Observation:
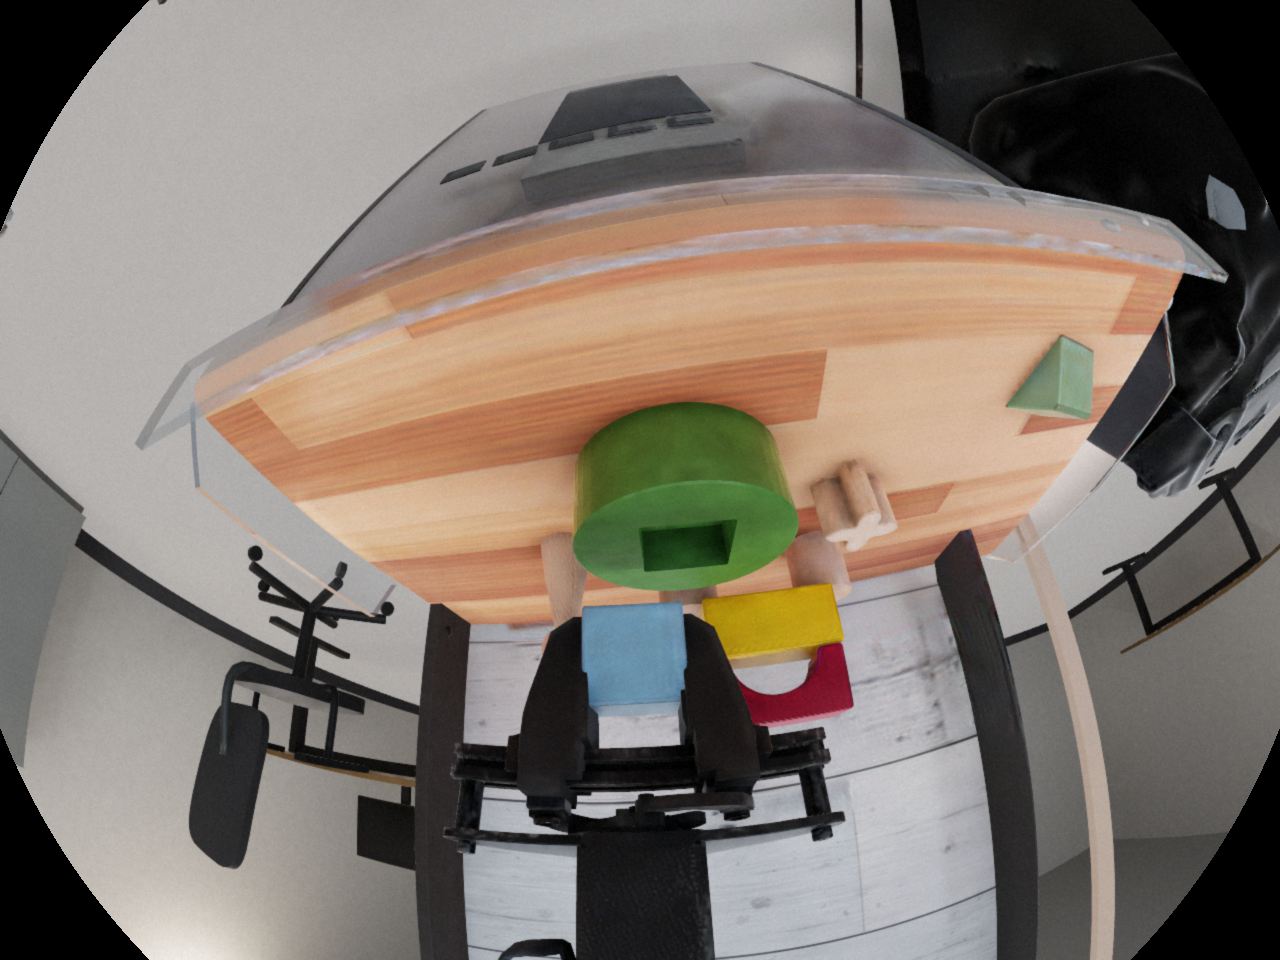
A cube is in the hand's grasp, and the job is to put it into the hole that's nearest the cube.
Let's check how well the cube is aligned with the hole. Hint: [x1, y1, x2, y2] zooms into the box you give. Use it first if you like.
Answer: [460, 400, 860, 800]
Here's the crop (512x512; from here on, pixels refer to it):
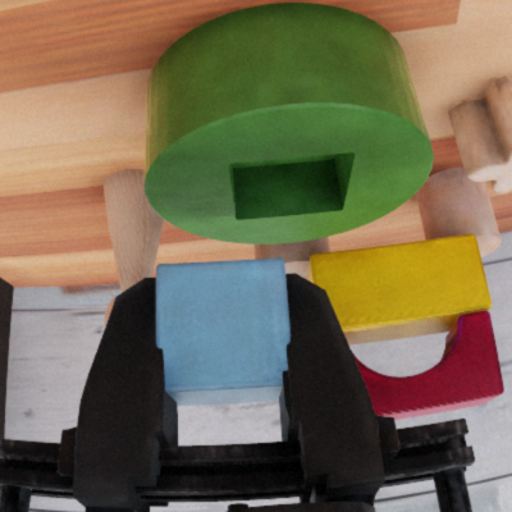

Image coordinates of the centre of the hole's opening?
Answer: x=291, y=189

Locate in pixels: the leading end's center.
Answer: x=222, y=281

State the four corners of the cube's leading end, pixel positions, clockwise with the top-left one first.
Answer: x=155, y=262, x=284, y=255, x=279, y=296, x=172, y=301

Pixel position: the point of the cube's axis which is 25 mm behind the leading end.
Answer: x=227, y=381

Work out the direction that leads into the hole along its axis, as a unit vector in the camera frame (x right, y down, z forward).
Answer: [-0.06, -0.81, 0.58]

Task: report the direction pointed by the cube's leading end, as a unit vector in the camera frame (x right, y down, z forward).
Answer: [-0.04, -0.81, 0.58]

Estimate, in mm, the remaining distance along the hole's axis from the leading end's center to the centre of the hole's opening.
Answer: 25.2 mm

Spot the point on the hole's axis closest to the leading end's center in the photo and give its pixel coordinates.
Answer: x=301, y=278

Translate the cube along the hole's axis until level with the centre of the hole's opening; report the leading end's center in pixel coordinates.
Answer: x=217, y=190

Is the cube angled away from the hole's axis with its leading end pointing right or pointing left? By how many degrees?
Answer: right, 1°

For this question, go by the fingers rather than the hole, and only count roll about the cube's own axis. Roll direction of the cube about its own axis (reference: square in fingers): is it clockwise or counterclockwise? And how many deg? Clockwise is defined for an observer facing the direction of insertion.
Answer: 0°

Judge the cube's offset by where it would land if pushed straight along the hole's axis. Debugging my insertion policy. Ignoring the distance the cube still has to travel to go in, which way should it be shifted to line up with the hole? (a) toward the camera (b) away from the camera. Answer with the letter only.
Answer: b

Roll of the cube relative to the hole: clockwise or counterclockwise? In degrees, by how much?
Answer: clockwise, 2°

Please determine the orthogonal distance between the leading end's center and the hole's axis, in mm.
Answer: 19.6 mm
